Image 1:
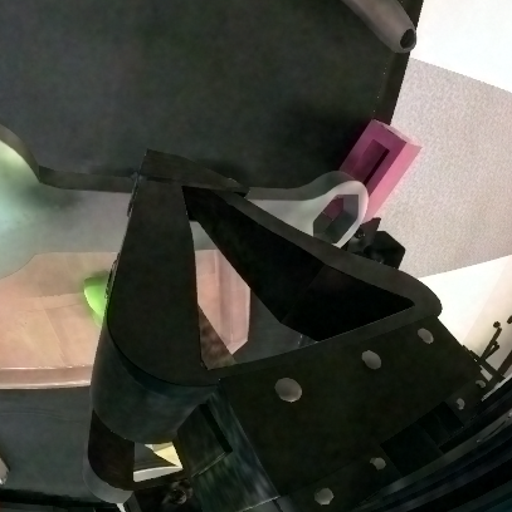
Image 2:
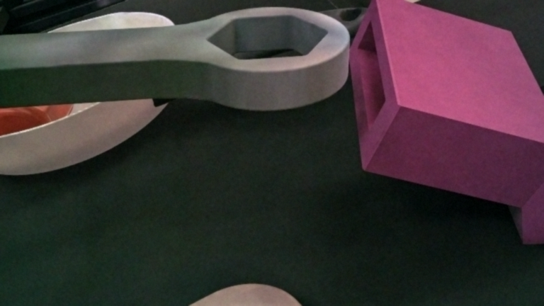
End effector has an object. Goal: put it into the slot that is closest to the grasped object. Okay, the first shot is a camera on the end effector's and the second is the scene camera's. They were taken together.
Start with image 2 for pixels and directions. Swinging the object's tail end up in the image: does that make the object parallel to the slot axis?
yes

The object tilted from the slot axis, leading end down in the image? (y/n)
no

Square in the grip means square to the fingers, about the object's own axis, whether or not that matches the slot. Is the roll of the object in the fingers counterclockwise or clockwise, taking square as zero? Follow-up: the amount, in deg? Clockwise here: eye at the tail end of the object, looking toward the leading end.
counterclockwise, 10 deg

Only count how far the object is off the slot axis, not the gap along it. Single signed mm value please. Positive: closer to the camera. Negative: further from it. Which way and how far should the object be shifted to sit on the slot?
-16

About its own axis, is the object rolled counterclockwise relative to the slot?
yes

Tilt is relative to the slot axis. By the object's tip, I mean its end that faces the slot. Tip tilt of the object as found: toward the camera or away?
As found, the tip is tilted 2° toward the camera.

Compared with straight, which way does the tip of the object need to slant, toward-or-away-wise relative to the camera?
Away from the camera
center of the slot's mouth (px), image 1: (359, 176)
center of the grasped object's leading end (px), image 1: (356, 213)
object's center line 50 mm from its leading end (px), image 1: (271, 216)
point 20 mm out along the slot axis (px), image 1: (344, 177)
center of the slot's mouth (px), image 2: (369, 71)
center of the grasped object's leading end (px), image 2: (347, 49)
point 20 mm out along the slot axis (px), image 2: (297, 52)
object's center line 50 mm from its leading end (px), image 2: (130, 61)
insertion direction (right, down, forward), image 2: [0.96, 0.23, 0.17]
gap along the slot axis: 12 mm
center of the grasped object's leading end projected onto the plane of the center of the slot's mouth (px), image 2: (393, 62)
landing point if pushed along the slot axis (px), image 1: (364, 211)
